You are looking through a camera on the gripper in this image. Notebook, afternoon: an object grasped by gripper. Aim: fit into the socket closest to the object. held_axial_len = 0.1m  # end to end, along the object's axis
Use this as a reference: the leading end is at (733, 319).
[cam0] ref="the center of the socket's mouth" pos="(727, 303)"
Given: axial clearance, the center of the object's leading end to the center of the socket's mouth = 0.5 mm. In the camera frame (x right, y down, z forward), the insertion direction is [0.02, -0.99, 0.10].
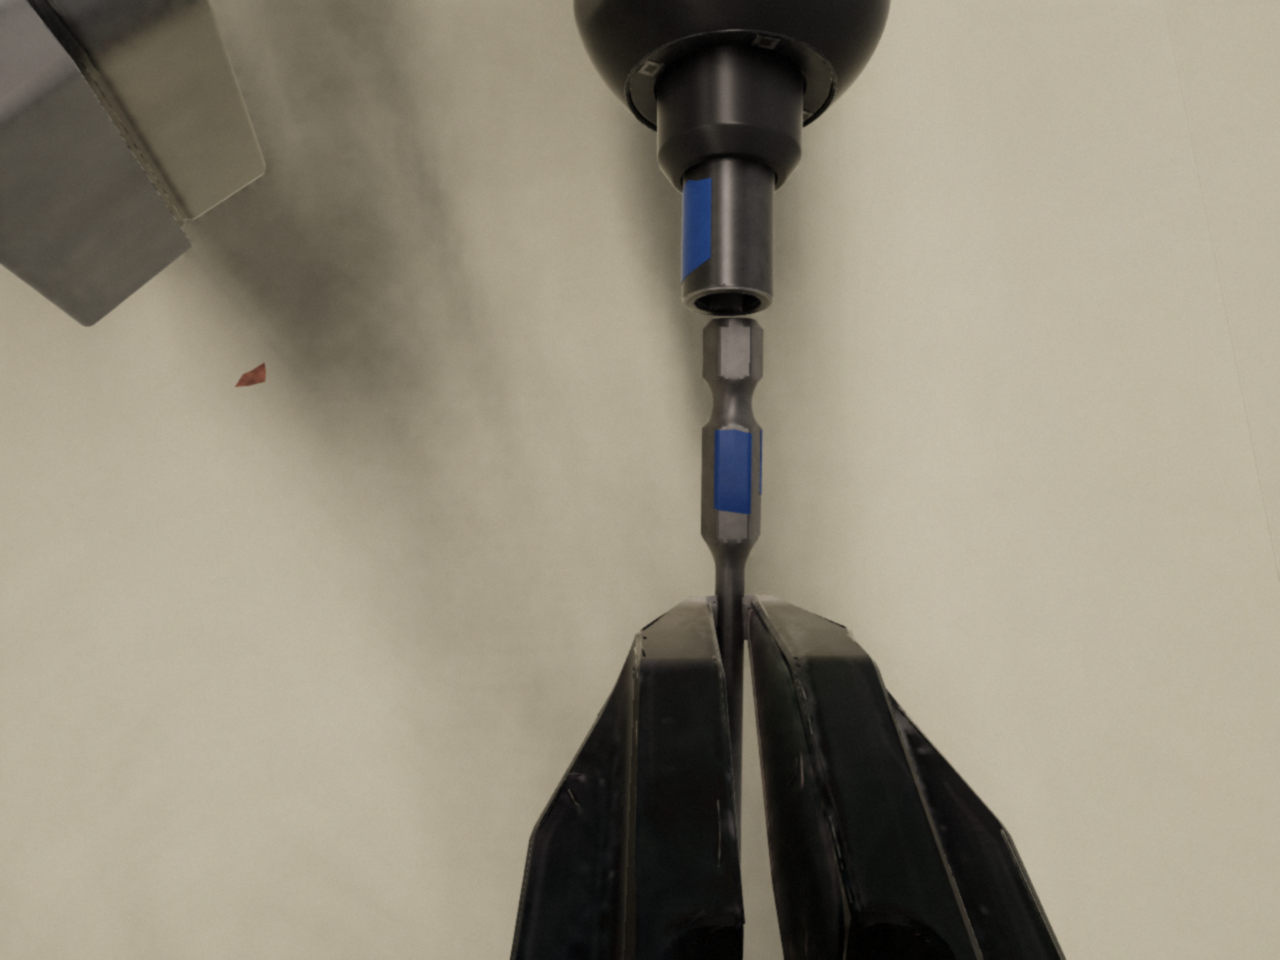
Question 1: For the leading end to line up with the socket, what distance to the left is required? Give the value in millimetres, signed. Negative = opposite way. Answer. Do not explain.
0.6

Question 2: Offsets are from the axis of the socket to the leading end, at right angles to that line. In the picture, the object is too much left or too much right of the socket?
Too much right

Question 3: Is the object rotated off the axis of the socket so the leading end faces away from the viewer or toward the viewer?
toward

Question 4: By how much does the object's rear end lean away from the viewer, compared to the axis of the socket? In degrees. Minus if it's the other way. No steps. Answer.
11

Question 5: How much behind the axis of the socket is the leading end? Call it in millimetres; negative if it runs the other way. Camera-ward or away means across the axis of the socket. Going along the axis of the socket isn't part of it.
4.8

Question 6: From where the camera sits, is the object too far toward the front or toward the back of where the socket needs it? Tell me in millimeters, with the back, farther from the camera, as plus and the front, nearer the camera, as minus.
+4.8 mm

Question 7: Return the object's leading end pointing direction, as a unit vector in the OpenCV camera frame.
[0.00, -1.00, -0.08]

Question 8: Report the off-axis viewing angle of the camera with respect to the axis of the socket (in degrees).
73

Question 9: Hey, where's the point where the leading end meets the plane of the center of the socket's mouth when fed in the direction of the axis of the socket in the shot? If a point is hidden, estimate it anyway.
(733, 315)

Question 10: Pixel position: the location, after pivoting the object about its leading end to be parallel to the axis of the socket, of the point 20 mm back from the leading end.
(731, 489)
